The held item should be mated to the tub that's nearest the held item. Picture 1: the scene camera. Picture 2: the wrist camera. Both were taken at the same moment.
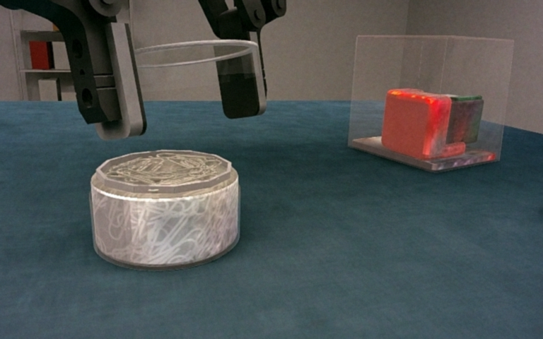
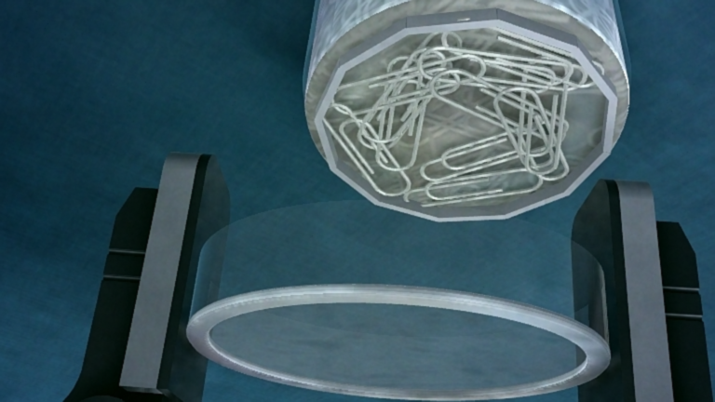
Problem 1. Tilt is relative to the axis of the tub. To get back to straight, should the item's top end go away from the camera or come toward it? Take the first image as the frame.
Toward
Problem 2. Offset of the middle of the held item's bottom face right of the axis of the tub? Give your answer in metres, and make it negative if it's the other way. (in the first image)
0.0093
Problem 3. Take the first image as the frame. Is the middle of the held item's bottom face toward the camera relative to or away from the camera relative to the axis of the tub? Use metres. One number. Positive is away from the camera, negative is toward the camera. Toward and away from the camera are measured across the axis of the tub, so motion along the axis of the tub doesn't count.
0.0054
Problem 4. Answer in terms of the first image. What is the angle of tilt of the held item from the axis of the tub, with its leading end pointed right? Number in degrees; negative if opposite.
8
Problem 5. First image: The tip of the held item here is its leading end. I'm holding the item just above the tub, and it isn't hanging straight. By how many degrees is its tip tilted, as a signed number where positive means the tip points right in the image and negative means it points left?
8°
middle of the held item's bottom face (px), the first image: (187, 83)
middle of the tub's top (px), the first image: (166, 165)
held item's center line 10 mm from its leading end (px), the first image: (183, 59)
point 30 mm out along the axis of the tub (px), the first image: (164, 92)
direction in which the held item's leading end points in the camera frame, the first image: [0.13, 0.98, 0.16]
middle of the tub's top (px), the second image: (462, 137)
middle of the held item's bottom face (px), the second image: (398, 284)
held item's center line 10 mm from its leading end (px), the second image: (394, 347)
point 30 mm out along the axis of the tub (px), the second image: (464, 277)
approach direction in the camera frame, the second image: [0.07, -0.80, 0.60]
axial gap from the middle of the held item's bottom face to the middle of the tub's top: 0.0331 m
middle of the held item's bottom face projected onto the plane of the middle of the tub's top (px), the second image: (405, 126)
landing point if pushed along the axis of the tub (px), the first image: (189, 161)
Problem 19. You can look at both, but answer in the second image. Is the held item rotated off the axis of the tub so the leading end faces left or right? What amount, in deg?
right, 1 degree
